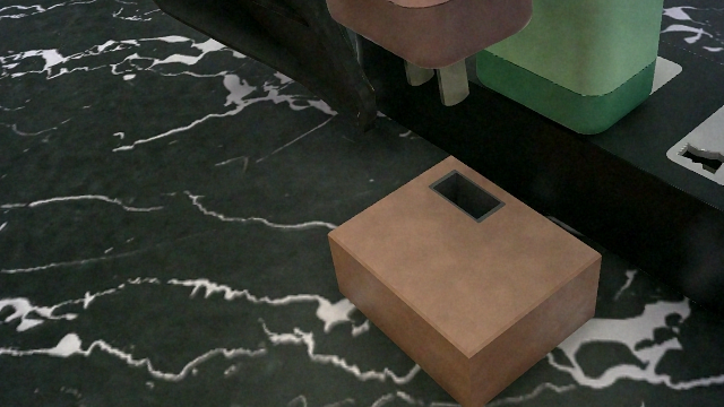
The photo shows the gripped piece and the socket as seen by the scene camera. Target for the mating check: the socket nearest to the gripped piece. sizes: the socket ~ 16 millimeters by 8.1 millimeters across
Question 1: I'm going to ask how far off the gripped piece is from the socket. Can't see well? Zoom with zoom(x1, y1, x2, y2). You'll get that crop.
zoom(270, 0, 620, 350)
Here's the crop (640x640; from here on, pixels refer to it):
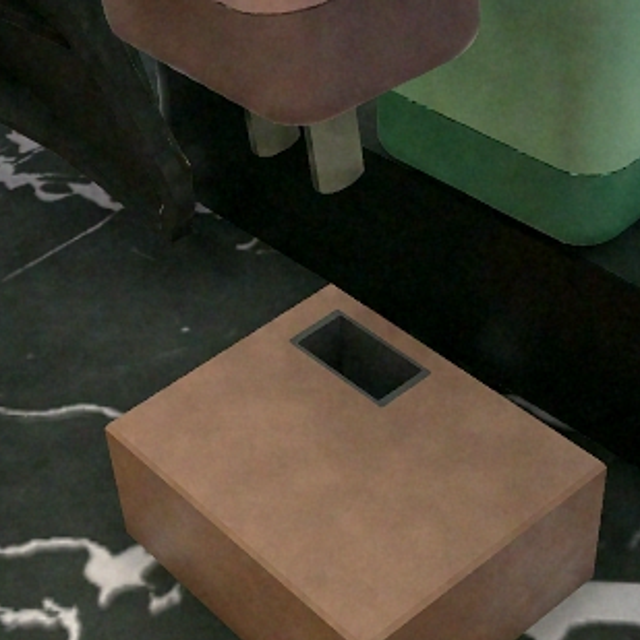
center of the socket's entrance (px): x=358, y=356
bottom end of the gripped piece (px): x=308, y=168
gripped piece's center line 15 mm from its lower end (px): x=288, y=51
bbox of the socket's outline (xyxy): [296, 314, 423, 401]
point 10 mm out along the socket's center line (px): x=356, y=300
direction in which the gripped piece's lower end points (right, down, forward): [0.20, 0.78, 0.59]
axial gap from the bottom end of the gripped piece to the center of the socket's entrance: 0.0351 m
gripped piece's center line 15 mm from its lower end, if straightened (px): x=300, y=57
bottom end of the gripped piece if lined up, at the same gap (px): x=349, y=141
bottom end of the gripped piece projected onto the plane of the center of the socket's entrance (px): x=322, y=383

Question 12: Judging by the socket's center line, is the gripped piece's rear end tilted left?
yes

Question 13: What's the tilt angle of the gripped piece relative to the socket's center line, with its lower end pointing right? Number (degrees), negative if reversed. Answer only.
+5

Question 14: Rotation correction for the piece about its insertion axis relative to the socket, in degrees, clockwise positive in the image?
-6

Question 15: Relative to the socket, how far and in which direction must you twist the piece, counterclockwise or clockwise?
Twist it 6° counterclockwise.

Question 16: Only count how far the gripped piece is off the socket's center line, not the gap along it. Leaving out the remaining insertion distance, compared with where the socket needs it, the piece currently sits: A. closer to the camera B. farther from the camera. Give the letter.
A

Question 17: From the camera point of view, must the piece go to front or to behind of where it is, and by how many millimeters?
To behind, 4.9 mm

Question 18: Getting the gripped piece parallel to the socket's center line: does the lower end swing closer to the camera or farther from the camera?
farther

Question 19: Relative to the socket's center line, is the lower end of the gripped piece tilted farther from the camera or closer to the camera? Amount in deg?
6° closer
